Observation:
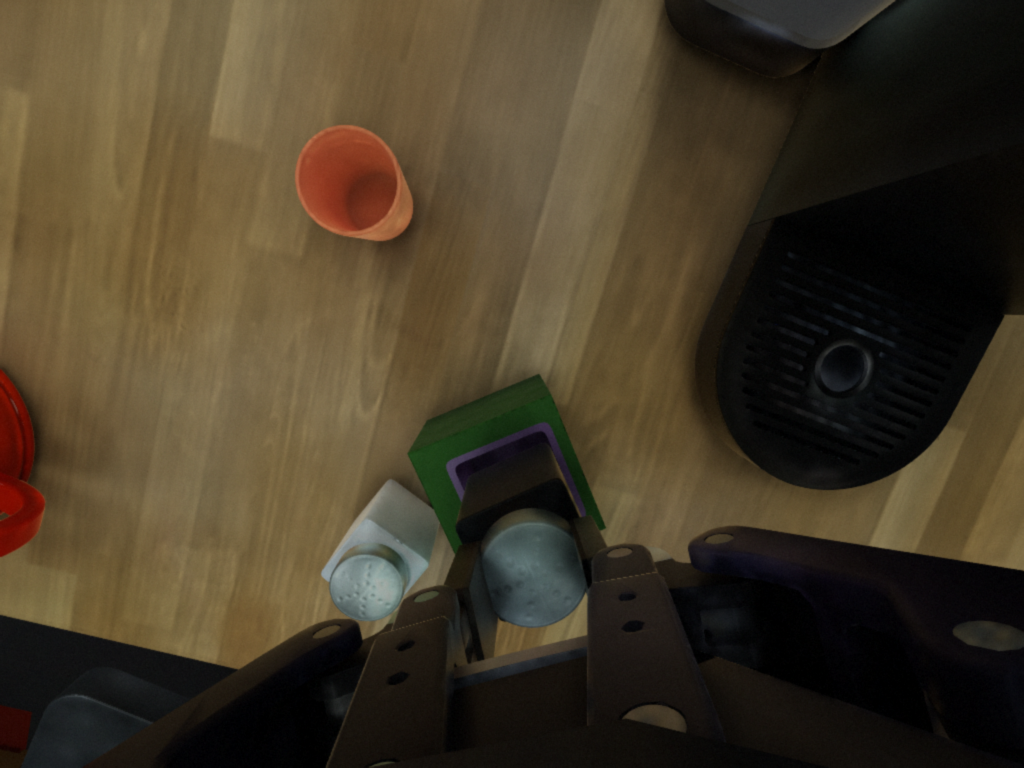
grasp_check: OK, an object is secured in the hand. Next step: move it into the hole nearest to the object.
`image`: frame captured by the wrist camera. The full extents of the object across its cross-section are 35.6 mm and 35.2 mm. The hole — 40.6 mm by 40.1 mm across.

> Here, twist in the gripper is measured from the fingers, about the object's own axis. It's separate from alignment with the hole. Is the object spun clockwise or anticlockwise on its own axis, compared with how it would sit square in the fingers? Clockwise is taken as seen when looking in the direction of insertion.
anticlockwise
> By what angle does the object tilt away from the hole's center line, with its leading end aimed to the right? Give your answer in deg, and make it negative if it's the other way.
+1
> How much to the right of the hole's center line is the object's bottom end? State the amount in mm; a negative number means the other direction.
+2.7
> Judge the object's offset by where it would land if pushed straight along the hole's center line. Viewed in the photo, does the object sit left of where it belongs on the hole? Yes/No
No
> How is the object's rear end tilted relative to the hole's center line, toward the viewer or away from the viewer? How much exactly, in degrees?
4° toward
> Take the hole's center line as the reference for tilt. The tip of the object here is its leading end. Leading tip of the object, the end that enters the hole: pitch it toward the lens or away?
Toward the lens
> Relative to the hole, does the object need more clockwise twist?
Yes.
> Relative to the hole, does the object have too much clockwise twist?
No.
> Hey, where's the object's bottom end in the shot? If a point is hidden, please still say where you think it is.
(524, 497)
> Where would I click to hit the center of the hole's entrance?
(516, 490)
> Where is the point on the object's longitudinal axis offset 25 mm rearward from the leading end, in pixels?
(526, 520)
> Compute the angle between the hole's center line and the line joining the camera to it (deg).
22
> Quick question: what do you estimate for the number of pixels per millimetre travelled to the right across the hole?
2.4
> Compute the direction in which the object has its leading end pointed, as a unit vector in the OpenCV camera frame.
[-0.01, -0.10, 0.99]
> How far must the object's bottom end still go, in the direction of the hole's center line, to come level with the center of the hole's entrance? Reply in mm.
7.9 mm
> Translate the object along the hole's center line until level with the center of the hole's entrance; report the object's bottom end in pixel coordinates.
(523, 489)
